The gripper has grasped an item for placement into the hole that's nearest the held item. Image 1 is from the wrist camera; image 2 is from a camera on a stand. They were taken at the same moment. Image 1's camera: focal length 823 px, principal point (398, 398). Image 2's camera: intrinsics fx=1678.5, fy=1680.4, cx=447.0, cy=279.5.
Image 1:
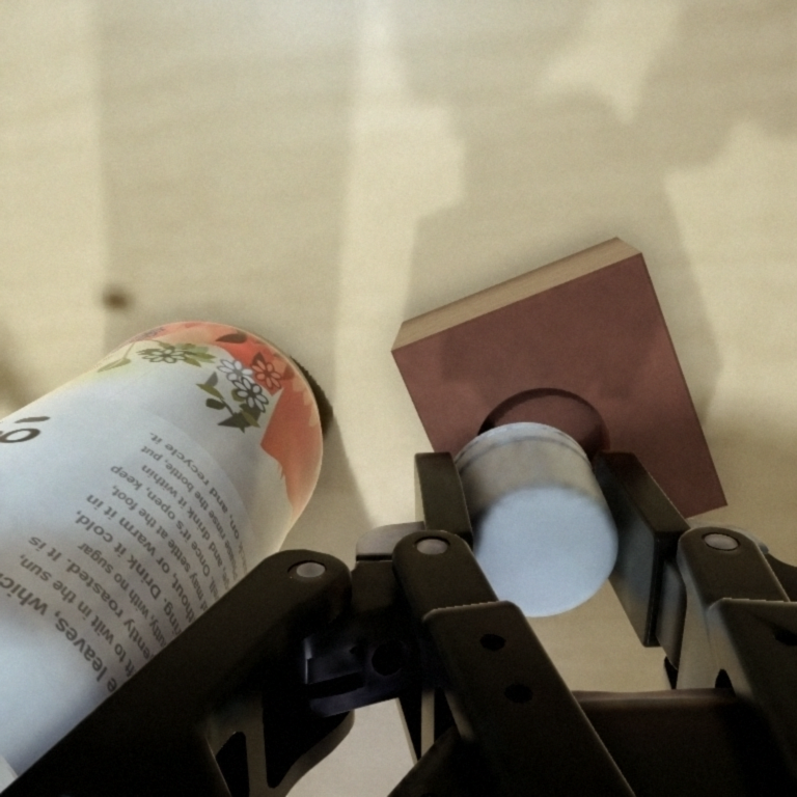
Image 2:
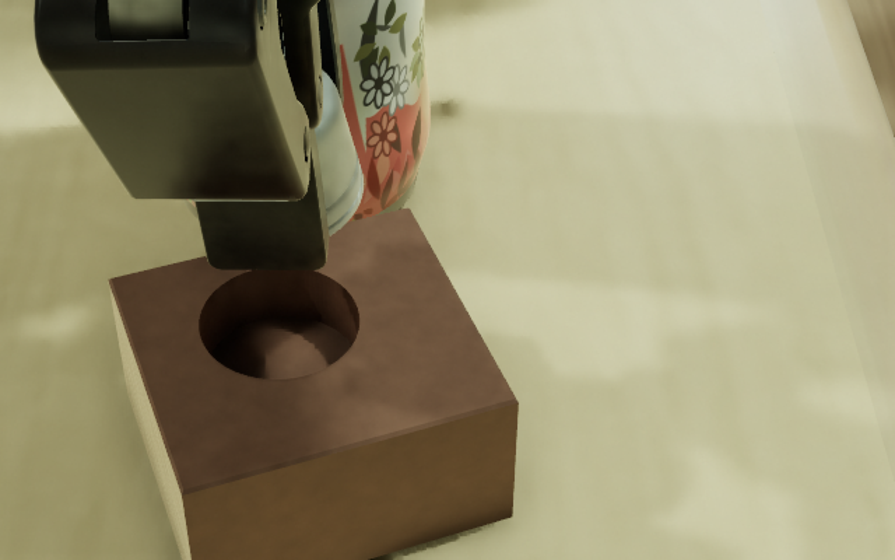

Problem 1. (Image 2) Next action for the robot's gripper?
Swing the item's rear end 7° right and 6° to the far side, pivoting on its leading end. Shift the item 0.0028 m left and 0.0070 m to the near side. Then push it straight in.
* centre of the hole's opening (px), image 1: (541, 451)
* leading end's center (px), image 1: (517, 488)
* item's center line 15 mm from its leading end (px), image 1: (530, 526)
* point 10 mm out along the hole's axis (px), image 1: (545, 466)
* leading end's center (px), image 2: (283, 192)
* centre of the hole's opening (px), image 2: (279, 320)
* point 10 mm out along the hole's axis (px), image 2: (276, 283)
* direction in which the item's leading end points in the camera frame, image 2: [0.10, 0.65, 0.75]
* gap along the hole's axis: 0.0271 m
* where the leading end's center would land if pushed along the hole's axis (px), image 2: (291, 295)
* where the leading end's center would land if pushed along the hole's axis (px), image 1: (511, 444)
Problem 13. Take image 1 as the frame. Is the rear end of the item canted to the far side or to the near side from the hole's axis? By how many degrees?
7° to the far side
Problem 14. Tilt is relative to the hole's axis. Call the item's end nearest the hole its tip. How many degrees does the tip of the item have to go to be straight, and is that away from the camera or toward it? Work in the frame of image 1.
7°, away from the camera
